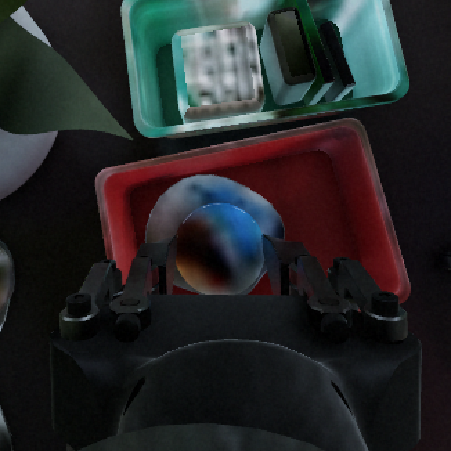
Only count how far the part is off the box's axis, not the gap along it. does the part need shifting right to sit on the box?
yes
